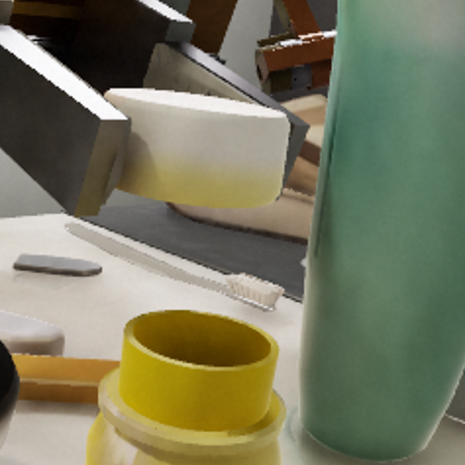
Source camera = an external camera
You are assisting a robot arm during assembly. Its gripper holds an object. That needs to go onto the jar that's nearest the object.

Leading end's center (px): (185, 184)
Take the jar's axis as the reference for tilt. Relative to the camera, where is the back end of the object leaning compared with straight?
Toward the camera
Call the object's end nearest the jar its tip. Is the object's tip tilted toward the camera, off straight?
No.
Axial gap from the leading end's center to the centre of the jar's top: 24 mm
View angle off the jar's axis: 69 deg
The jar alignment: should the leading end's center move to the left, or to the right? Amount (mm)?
Right, 6 mm
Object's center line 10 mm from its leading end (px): (193, 124)
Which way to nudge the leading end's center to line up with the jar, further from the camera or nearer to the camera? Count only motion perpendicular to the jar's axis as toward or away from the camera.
Nearer
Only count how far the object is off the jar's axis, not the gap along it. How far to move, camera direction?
7 mm toward the camera.
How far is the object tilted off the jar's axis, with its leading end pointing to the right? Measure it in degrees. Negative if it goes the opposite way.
-1
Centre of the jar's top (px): (202, 337)
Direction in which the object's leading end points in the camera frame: [-0.13, 0.94, 0.33]
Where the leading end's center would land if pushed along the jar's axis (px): (168, 317)
